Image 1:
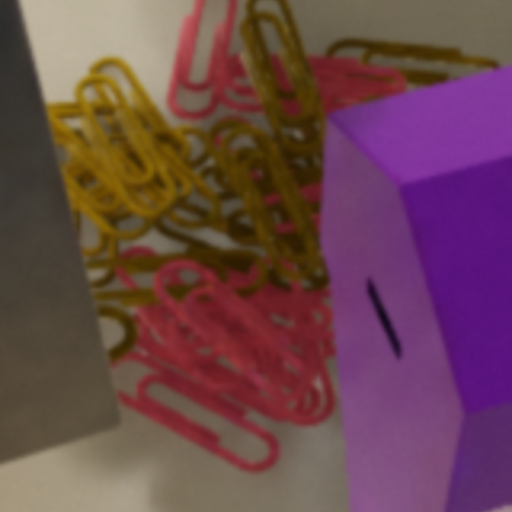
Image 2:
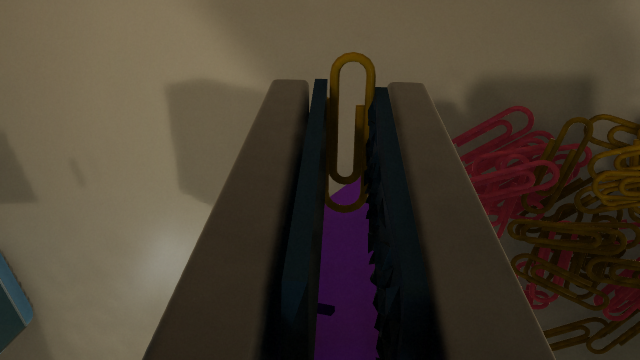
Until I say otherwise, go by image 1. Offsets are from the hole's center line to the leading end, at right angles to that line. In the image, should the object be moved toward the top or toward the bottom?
Bottom

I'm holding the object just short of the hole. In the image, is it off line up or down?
up

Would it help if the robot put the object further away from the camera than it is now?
No

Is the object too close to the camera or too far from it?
Too far
